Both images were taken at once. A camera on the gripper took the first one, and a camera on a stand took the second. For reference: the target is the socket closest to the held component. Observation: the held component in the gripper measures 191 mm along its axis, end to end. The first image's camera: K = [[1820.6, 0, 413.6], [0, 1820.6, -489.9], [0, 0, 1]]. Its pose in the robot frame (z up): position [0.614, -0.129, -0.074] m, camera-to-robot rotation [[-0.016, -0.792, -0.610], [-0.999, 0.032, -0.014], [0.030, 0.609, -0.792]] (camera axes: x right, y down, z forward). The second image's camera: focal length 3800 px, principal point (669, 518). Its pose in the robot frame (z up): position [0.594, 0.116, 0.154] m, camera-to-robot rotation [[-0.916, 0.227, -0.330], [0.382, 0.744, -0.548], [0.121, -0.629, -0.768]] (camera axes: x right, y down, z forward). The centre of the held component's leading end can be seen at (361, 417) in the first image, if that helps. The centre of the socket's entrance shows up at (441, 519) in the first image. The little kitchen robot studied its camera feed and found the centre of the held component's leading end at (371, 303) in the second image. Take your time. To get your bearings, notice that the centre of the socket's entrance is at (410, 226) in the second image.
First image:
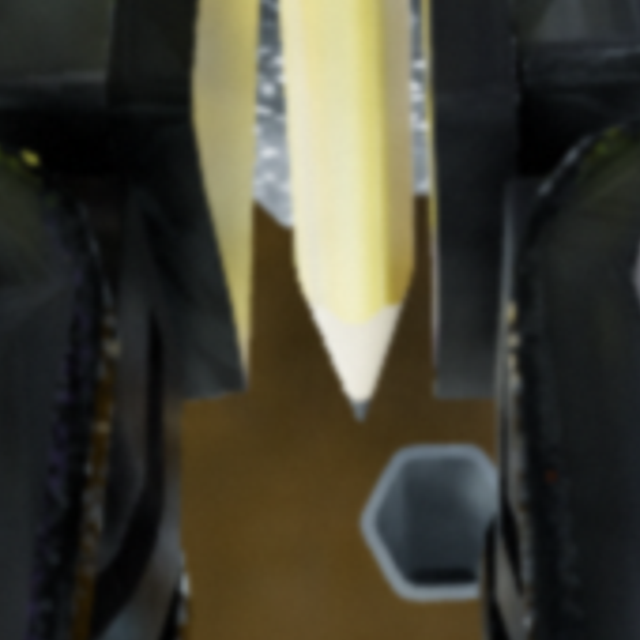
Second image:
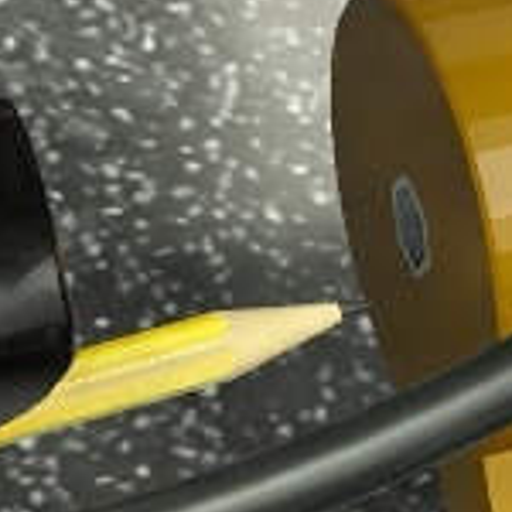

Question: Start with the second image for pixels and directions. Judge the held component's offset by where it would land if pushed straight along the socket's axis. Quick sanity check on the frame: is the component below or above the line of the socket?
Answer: Below
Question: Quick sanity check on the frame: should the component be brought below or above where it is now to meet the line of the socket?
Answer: Above
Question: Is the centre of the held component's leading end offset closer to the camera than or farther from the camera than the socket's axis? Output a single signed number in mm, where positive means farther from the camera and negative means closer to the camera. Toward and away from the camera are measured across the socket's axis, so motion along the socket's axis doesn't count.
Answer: -0.1
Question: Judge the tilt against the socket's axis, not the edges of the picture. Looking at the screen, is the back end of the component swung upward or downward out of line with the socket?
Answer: downward
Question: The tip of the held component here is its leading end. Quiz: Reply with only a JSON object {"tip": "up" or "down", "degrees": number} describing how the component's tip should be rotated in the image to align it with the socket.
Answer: {"tip": "down", "degrees": 3.5}
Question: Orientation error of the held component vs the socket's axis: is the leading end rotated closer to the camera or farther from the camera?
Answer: Closer
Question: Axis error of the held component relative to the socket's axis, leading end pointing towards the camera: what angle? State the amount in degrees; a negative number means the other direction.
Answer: 5.1
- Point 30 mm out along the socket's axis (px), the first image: (437, 286)
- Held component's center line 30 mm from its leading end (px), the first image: (349, 118)
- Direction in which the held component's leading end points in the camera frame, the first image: [0.01, 0.85, 0.52]
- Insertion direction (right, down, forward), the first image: [0.02, 0.79, 0.61]
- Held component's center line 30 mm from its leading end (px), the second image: (88, 384)
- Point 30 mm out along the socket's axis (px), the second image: (129, 287)
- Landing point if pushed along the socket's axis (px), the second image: (425, 291)
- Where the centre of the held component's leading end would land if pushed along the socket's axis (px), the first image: (364, 458)
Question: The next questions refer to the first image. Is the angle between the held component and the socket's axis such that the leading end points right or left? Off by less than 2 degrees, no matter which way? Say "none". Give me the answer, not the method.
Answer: none
